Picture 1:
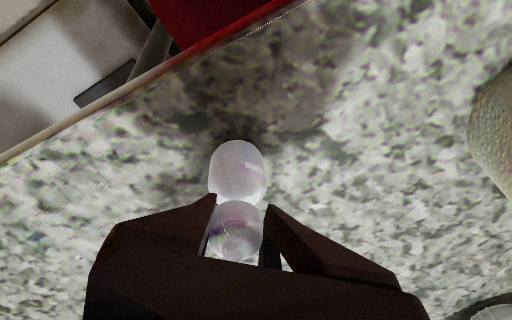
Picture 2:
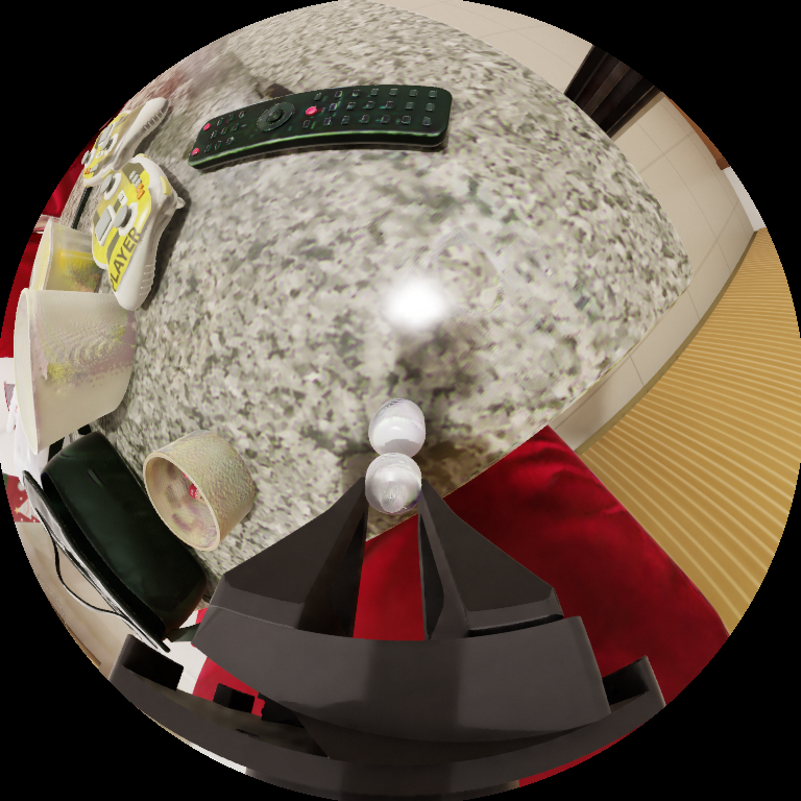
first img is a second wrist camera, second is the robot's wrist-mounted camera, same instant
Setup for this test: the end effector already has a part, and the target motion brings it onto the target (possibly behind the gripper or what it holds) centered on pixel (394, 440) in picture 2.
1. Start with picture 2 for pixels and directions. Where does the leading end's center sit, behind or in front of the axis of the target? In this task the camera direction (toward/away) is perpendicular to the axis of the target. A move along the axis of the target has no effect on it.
behind
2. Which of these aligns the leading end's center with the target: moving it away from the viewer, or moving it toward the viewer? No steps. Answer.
toward
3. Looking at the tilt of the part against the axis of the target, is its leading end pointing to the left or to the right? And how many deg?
4.5° left
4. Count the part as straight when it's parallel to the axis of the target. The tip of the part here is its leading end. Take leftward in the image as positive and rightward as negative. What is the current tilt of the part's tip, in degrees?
4.5°
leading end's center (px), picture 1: [236, 219]
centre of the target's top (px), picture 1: [237, 197]
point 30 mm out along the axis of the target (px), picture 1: [239, 244]
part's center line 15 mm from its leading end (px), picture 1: [234, 246]
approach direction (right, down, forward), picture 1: [-0.05, -0.58, 0.81]
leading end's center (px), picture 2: [393, 476]
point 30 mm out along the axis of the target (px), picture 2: [386, 469]
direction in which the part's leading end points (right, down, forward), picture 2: [0.01, -0.25, 0.97]
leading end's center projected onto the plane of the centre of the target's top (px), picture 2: [399, 453]
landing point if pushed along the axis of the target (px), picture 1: [236, 185]
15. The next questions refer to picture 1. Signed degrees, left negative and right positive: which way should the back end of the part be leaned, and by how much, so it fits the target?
+4.4°
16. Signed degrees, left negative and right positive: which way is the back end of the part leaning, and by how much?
-4.4°
